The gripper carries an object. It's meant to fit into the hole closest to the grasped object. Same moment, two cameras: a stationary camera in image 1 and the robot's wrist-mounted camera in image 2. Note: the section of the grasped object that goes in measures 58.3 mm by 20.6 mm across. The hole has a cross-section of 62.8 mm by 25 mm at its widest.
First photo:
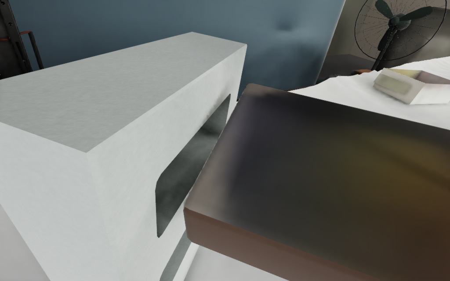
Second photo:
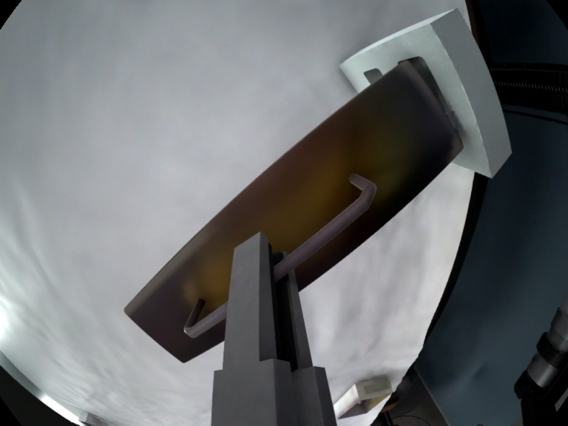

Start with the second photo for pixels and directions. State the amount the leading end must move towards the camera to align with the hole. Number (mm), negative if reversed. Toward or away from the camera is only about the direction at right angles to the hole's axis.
-7.4

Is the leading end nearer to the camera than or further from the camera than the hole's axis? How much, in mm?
nearer, 7.4 mm

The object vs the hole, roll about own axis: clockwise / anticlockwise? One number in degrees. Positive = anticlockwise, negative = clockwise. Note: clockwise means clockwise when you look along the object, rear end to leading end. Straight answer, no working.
12

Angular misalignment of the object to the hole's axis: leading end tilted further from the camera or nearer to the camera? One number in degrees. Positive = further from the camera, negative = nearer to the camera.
1

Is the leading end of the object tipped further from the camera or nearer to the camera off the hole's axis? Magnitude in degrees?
further, 1 deg

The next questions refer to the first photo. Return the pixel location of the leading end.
(221, 147)

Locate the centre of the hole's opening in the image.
(202, 150)

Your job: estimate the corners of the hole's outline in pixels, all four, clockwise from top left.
(231, 91), (223, 136), (157, 242), (154, 181)

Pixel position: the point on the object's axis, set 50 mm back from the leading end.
(379, 195)

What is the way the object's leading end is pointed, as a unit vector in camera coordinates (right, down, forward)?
[-0.94, -0.28, 0.19]

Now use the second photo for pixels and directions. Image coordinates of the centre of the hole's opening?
(433, 104)

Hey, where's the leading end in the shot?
(430, 106)

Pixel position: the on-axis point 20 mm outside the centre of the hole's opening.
(413, 121)

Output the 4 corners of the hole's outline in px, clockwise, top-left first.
(396, 62), (421, 55), (464, 149), (439, 142)

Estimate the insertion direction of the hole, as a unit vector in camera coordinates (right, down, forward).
[0.76, -0.63, -0.17]

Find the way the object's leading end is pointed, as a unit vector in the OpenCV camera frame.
[0.76, -0.64, -0.15]

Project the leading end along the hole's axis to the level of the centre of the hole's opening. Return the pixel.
(437, 99)

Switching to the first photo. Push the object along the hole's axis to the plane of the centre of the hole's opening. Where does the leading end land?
(200, 140)

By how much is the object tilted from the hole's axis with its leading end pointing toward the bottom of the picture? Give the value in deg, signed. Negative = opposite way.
1
